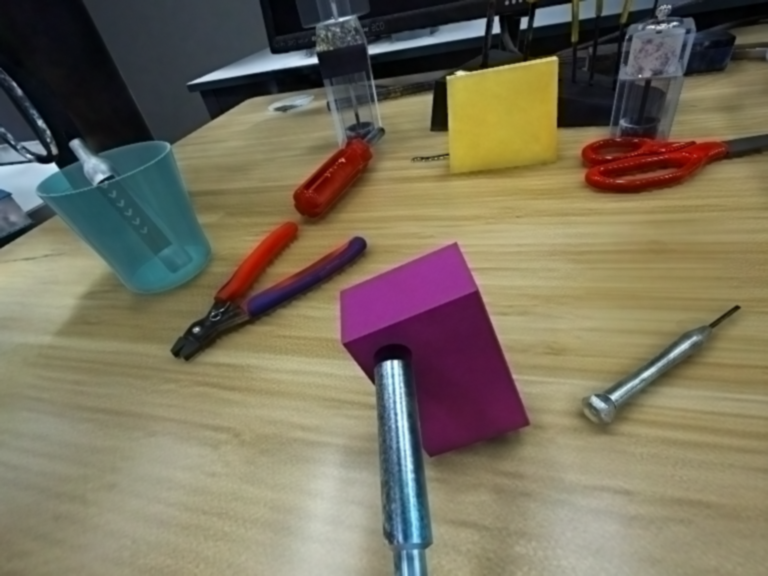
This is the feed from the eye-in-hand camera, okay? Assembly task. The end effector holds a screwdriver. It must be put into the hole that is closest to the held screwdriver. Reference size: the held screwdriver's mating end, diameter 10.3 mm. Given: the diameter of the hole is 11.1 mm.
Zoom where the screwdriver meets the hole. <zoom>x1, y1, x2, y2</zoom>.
<zoom>250, 300, 490, 540</zoom>
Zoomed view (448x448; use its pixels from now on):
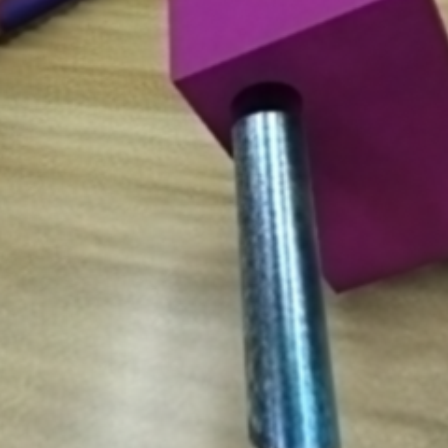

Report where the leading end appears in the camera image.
(268, 125)

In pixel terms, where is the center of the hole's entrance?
(266, 107)

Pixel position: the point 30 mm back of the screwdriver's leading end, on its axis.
(287, 357)

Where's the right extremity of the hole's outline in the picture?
(303, 101)

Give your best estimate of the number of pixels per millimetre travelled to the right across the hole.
6.6

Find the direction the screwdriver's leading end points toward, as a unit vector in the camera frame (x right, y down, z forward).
[-0.06, -0.80, 0.59]

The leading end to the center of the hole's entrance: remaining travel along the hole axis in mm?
5.2 mm

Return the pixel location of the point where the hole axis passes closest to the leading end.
(270, 134)

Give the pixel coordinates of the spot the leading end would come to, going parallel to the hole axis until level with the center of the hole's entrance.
(263, 98)

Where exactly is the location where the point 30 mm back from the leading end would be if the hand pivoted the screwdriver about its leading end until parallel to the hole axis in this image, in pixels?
(300, 332)

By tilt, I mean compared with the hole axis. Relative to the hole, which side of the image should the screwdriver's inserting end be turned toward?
Left

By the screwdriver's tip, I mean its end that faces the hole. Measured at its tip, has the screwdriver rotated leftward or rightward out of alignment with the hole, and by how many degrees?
Rightward, 4°

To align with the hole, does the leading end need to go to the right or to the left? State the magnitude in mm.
Right, 0.2 mm

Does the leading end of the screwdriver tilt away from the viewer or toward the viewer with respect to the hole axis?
Toward

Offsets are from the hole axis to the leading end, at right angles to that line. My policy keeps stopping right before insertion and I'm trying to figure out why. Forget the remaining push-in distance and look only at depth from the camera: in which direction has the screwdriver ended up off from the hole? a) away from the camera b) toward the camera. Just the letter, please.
b

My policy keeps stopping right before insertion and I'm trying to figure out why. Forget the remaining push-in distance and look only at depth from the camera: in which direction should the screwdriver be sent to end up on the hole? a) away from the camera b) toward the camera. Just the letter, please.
a
